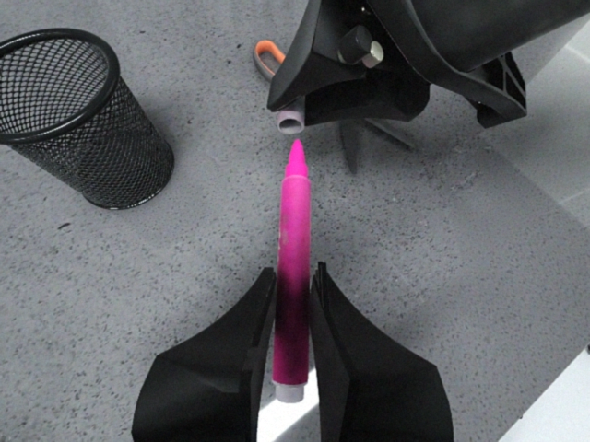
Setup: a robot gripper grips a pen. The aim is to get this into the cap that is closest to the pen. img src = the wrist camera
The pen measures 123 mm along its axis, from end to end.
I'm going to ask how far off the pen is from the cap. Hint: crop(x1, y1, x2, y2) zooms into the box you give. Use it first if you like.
crop(250, 100, 350, 200)
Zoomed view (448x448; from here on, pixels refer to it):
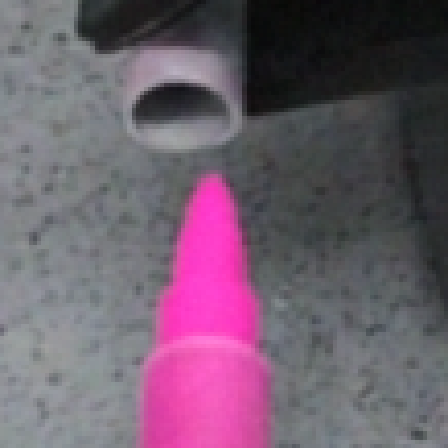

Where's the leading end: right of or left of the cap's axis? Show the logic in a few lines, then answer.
Leading end at (212, 178), cap at (181, 116)
Gap along the axis ≈ 9.5 mm
Pushed straight in, it lands at (214, 113)
Its miss has a component of 33.4 px right
Scale that way ≈ 8.0 px/mm
Offset = 33.4 / 8.0 = 4.2 mm
Final answer: Right

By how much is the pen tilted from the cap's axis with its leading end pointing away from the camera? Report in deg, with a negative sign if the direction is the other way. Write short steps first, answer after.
If it were straight, the pen would be seen about 54° from end-on
It's seen about 56° from end-on
Its tail end leans 56 - 54 = 2° away from the camera, so its leading end points towards the camera
Final answer: -2

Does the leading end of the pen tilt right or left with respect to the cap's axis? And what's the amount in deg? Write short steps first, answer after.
Leading end at (212, 178)
30 mm back along its center line: (206, 405)
If it were straight, that would be at (206, 403)
The difference has a component of 0.1 px left
At about 8.74 px/mm, that's 0.1 / 8.74 = 0.0 mm
Its tail end leans asin(0.0 / 30) = 0° that way
Final answer: 0°
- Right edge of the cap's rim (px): (231, 118)
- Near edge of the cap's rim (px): (181, 81)
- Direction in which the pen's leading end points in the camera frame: [0.03, -0.95, 0.31]
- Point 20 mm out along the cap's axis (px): (175, 256)
